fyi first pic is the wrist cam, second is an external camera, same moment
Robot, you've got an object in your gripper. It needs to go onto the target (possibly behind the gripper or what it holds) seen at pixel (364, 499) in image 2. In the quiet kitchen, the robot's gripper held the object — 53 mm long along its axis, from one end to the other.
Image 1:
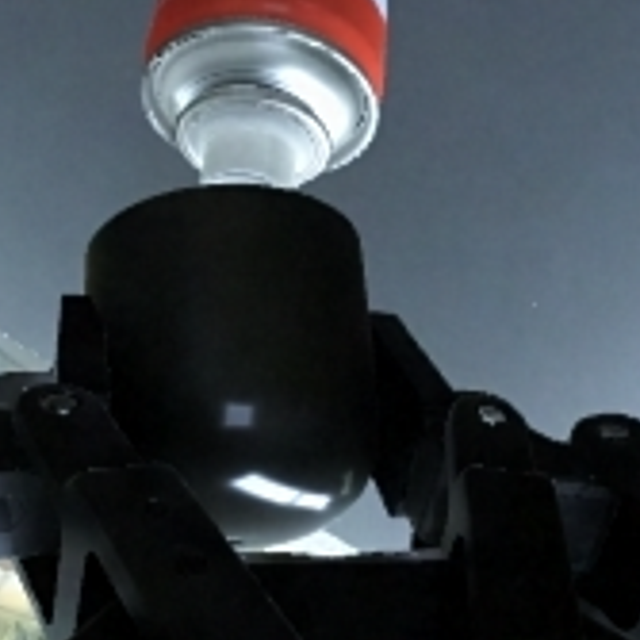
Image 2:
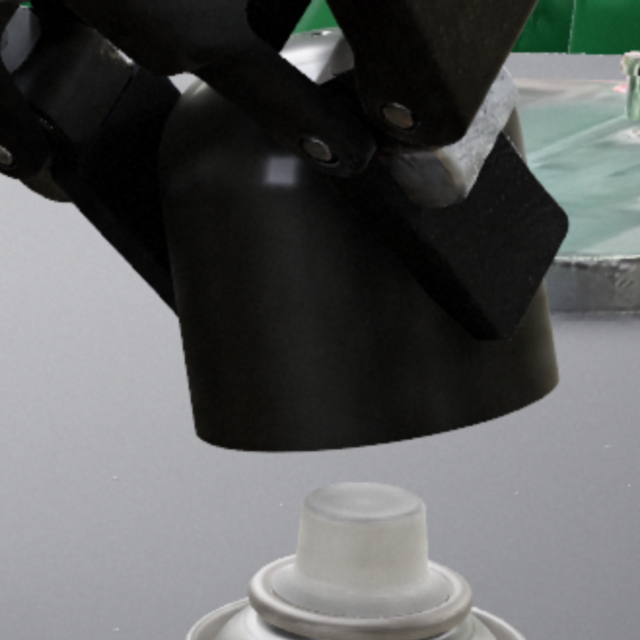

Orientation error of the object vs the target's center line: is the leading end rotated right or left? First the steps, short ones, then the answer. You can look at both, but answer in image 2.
Leading end at [377, 404]
50 mm back along its center line: [325, 55]
If it were straight, that would be at [390, 57]
The difference has a component of 65.5 px left
At about 7.24 px/mm, that's 65.5 / 7.24 = 9.0 mm
Its rear end leans asin(9.0 / 50) = 10° that way, so its leading end points right
So: right

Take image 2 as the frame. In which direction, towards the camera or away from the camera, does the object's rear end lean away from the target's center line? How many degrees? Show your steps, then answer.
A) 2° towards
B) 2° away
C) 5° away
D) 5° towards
If it were straight, the object would be seen about 73° from end-on
It's seen about 78° from end-on
Its rear end leans 78 - 73 = 5° away from the camera, so its leading end points towards the camera
So: C
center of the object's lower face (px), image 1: [223, 262]
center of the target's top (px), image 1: [243, 199]
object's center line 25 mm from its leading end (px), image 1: [228, 385]
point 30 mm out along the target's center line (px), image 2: [372, 297]
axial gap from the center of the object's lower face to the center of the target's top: 14.6 mm
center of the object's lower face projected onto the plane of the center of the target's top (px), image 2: [373, 502]
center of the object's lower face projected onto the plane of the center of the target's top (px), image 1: [235, 197]
